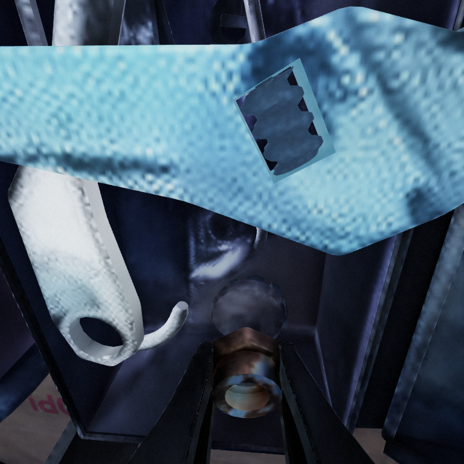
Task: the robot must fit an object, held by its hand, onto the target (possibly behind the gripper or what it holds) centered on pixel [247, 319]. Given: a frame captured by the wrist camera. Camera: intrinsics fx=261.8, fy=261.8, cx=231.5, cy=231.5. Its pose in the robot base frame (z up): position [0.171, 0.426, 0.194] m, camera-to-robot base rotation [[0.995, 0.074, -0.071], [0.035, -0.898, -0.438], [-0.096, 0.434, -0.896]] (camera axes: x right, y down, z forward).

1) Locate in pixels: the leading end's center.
(245, 353)

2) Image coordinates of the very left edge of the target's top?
(211, 316)

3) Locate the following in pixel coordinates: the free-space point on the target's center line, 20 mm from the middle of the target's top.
(244, 361)

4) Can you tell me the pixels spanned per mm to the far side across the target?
1.8

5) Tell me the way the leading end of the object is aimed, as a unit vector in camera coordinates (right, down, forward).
[0.02, -0.43, 0.90]

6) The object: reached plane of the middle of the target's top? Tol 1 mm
No

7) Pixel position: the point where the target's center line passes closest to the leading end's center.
(245, 349)

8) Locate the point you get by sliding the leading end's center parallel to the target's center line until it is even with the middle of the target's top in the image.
(247, 322)

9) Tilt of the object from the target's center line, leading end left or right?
Left

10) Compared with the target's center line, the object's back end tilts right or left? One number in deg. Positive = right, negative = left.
4.3

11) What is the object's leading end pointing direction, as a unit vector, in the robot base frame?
[-0.08, -0.01, -1.00]

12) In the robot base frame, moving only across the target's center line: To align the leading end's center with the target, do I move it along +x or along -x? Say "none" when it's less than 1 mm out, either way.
none

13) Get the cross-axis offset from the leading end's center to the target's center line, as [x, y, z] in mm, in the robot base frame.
[-0.2, 2.0, 0.0]

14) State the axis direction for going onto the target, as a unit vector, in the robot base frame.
[0.00, 0.00, -1.00]

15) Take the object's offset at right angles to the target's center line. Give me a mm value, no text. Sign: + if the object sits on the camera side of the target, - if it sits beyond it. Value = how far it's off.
-2
